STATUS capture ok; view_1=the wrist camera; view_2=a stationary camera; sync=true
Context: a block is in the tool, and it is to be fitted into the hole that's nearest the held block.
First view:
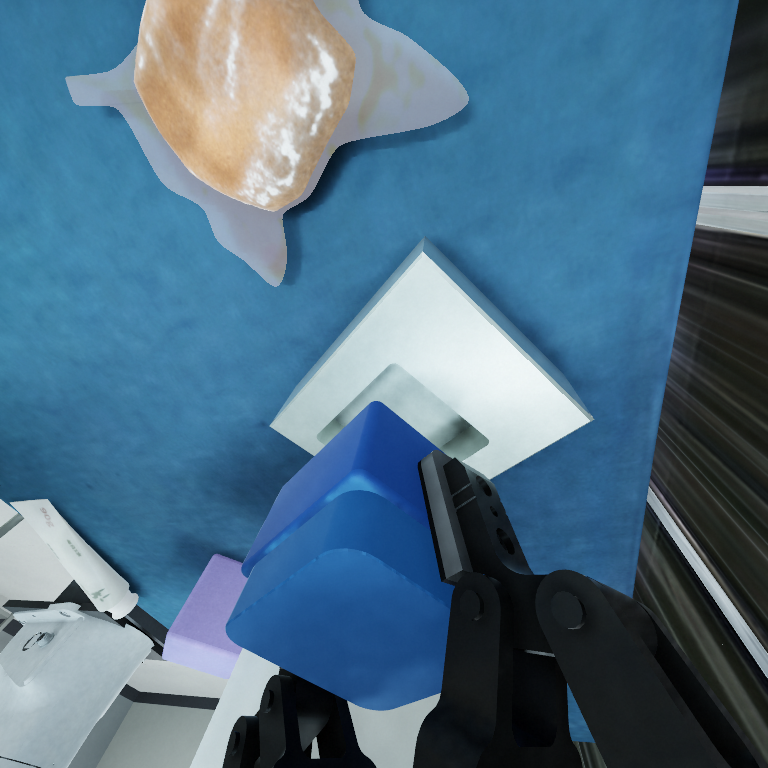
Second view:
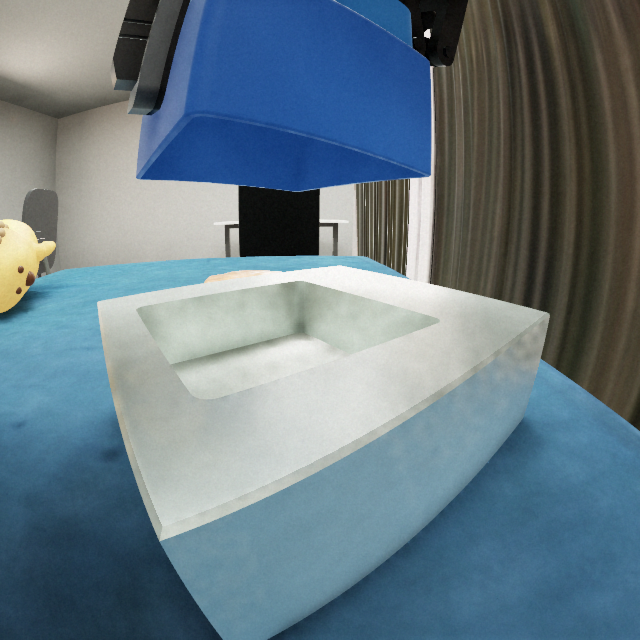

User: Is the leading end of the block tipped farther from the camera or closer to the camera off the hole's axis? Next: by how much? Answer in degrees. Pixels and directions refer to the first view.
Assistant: farther, 5°
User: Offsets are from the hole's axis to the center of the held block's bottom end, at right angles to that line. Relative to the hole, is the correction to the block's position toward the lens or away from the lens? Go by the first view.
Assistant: Away from the lens
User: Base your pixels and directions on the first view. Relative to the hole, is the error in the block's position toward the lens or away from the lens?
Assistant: Toward the lens
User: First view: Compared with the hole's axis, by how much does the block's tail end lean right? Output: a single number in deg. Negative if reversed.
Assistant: 1
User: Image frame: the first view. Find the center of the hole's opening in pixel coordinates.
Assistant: [399, 439]
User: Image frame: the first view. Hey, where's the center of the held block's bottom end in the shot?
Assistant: [384, 492]
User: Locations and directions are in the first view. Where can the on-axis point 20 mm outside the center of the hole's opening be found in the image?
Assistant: [395, 467]
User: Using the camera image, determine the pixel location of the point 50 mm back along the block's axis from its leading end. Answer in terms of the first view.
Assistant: [366, 628]
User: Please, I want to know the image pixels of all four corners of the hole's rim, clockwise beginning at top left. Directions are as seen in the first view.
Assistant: [313, 437], [393, 360], [492, 442], [403, 499]
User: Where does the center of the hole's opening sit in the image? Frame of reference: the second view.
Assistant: [273, 313]
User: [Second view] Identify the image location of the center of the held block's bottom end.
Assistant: [268, 168]
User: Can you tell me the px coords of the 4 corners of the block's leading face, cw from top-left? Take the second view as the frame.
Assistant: [188, 110], [436, 177], [297, 192], [134, 180]
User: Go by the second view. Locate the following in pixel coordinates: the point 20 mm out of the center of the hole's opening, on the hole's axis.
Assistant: [271, 240]
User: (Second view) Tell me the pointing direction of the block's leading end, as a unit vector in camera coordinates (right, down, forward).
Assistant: [-0.05, 0.97, 0.23]
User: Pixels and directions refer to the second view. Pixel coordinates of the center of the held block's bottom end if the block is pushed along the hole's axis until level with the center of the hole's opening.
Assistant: [269, 306]
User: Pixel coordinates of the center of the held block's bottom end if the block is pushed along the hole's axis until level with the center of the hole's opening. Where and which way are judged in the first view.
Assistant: [393, 430]
